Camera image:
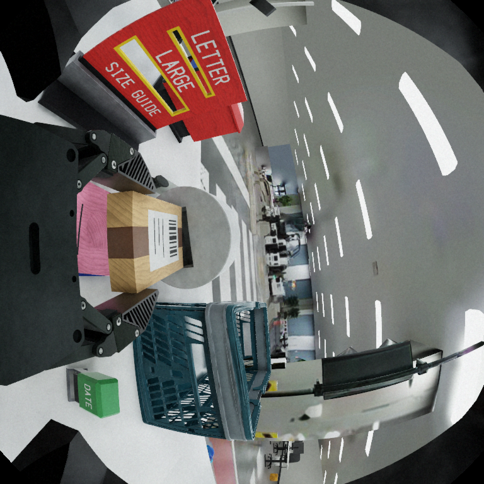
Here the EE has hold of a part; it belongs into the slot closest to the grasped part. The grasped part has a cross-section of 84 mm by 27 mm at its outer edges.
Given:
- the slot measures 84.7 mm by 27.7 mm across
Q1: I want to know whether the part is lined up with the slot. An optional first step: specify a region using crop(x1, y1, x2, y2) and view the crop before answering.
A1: crop(30, 140, 220, 330)
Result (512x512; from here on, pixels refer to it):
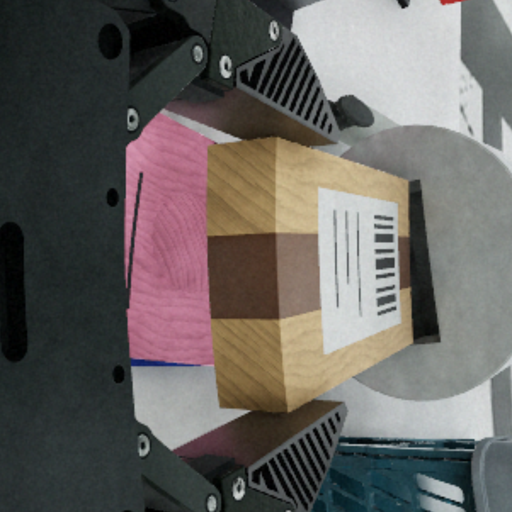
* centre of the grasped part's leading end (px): x=385, y=262
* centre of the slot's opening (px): x=406, y=264
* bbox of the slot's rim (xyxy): [374, 178, 441, 346]
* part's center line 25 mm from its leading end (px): x=367, y=264
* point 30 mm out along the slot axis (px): x=377, y=266
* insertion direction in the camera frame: [0.20, -0.05, 0.98]
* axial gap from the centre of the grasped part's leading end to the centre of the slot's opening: 5 mm
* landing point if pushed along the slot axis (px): x=389, y=262

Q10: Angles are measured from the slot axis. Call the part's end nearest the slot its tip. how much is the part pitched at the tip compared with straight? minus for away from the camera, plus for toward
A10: -9.8°

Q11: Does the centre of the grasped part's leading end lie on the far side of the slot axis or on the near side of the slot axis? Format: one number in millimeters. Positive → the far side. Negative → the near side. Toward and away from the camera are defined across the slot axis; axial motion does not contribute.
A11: +10

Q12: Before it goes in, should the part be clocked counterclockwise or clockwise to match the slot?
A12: counterclockwise

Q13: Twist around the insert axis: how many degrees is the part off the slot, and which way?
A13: 6.3°, clockwise

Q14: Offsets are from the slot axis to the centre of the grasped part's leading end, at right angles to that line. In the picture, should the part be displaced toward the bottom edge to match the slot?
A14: Yes

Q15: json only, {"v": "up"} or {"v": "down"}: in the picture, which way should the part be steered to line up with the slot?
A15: {"v": "down"}
